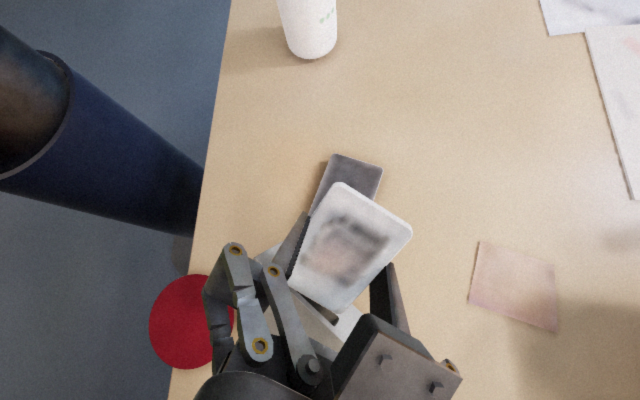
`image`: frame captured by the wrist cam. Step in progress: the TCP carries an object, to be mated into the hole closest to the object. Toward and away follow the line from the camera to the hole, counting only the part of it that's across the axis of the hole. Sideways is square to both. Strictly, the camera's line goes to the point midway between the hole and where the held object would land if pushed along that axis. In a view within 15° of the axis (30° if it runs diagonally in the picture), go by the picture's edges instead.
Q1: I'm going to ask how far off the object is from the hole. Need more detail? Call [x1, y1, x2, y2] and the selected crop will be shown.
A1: [200, 170, 400, 370]
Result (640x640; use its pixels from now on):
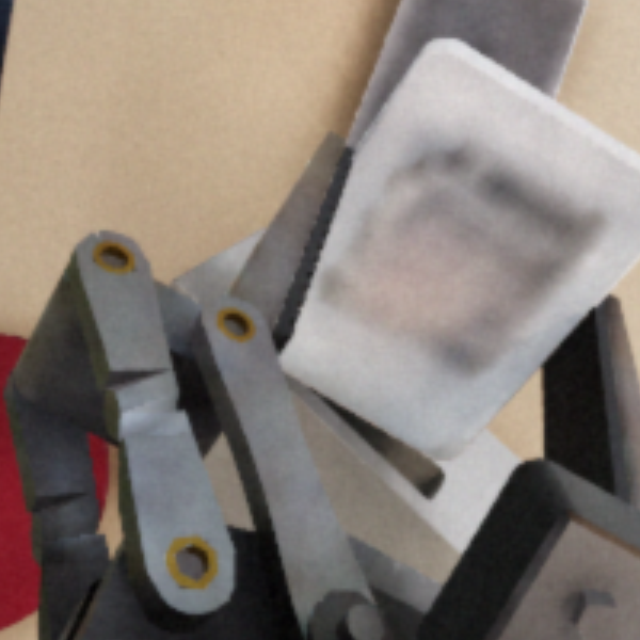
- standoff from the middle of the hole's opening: 9 mm
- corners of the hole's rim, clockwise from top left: (239,321), (264,303), (449,475), (430,503)
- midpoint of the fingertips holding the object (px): (454,236)
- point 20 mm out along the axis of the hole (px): (380,347)
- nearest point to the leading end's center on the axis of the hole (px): (360,375)
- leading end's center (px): (343,395)
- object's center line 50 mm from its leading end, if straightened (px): (448,254)
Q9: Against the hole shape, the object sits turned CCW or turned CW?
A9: CCW
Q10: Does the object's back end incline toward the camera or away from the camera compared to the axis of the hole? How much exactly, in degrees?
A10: away, 1°
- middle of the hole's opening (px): (343,397)
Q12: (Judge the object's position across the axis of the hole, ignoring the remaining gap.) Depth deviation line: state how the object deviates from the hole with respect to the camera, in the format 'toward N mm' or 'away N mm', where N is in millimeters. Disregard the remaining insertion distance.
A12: toward 10 mm
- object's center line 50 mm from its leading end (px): (452,256)
